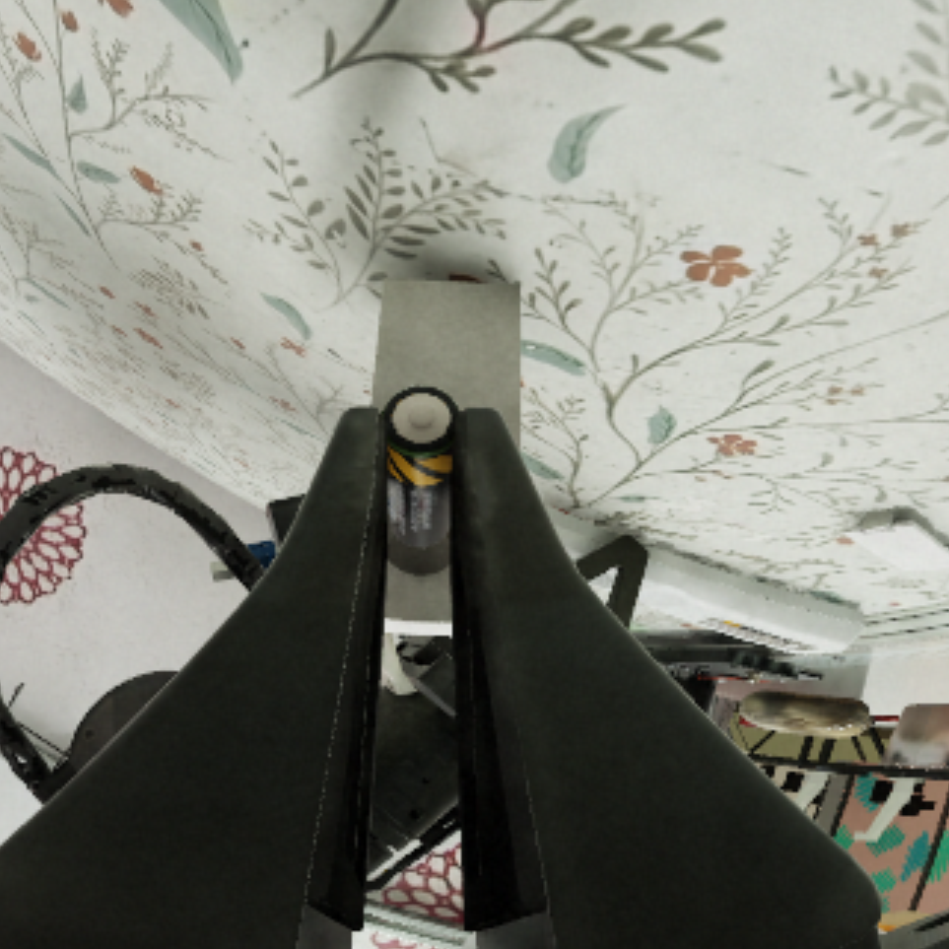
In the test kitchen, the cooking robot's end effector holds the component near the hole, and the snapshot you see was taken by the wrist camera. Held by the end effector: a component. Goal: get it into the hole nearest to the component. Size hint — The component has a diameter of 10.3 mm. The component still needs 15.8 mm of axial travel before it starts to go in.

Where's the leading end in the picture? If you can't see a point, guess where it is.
[420, 522]

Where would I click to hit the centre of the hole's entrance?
[421, 537]

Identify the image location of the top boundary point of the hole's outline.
[421, 500]

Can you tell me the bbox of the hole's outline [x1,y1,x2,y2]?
[380, 500, 462, 575]

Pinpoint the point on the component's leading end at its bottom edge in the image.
[420, 549]

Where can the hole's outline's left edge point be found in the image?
[380, 538]

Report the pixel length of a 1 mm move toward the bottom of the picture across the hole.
4.8

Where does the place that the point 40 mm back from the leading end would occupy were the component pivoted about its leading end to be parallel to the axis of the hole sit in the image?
[424, 463]

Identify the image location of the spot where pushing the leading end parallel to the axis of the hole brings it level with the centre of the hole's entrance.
[419, 537]

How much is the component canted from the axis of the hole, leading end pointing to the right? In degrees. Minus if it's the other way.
0.4

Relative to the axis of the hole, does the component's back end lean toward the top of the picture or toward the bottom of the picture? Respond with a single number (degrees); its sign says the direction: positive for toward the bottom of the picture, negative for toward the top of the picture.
-7.2

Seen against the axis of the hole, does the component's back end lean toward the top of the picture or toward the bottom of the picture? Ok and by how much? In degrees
Up, 7.2°
